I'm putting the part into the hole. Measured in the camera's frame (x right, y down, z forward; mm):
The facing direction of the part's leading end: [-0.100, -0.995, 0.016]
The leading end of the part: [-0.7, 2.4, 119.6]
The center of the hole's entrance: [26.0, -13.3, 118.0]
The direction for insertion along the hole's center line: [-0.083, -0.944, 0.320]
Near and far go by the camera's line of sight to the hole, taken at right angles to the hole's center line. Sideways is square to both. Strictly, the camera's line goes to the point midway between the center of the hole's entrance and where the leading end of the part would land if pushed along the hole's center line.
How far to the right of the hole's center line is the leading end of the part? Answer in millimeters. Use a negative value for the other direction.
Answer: -28.5
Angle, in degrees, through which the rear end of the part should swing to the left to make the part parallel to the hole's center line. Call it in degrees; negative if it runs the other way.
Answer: -1.4
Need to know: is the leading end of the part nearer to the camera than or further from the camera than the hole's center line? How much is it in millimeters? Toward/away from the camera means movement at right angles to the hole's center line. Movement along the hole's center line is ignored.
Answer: 2.4 mm further
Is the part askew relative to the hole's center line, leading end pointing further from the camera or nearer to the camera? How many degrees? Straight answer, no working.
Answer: 17.7 degrees nearer
